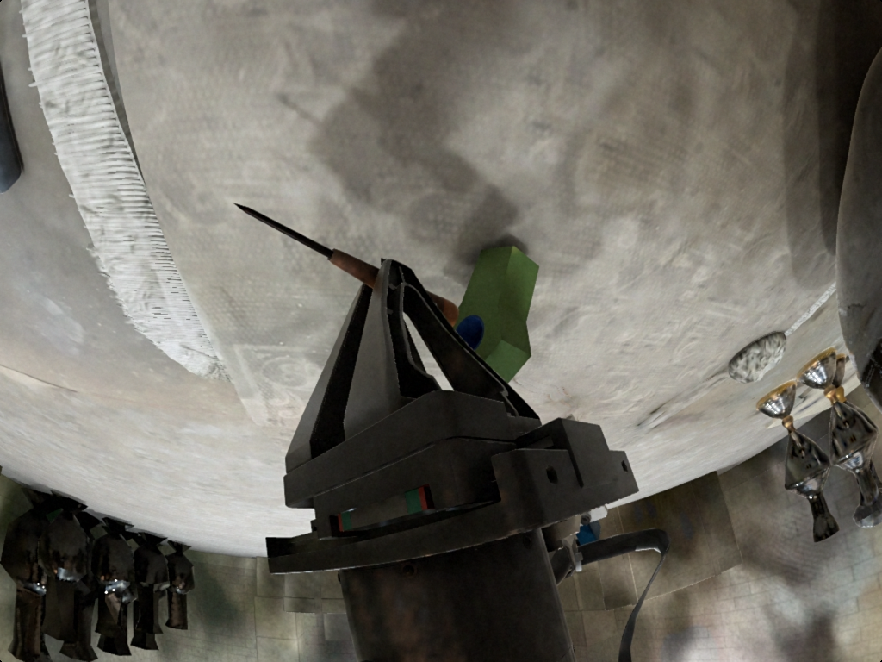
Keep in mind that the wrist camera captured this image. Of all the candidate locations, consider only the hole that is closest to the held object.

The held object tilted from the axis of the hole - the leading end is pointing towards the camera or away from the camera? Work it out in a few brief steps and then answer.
If it were straight, the held object would be seen about 54° from end-on
It's seen about 51° from end-on
Its rear end leans 54 - 51 = 3° towards the camera, so its leading end points away from the camera
So: Away

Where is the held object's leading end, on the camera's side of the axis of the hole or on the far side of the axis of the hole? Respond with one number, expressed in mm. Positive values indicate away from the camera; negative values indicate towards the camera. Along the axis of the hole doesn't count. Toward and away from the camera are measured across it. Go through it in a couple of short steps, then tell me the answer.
Leading end at (450, 318), hole at (467, 335)
Gap along the axis ≈ 16.2 mm
Pushed straight in, it lands at (475, 331)
Its miss has a component of 5.2 px towards the camera
Scale that way ≈ 1.37 px/mm
Offset = 5.2 / 1.37 = 3.8 mm
So: -3.8

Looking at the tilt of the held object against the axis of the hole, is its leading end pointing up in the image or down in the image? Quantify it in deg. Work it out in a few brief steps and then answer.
Leading end at (450, 318)
50 mm back along its center line: (358, 268)
If it were straight, that would be at (354, 270)
The difference has a component of 2.8 px up in the image
At about 2.7 px/mm, that's 2.8 / 2.7 = 1.0 mm
Its rear end leans asin(1.0 / 50) = 1° that way, so its leading end points down in the image
So: 1° down
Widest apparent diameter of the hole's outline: 39 px
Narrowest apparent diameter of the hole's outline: 25 px
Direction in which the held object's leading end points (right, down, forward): [0.69, 0.35, 0.63]
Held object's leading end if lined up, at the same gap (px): (443, 323)
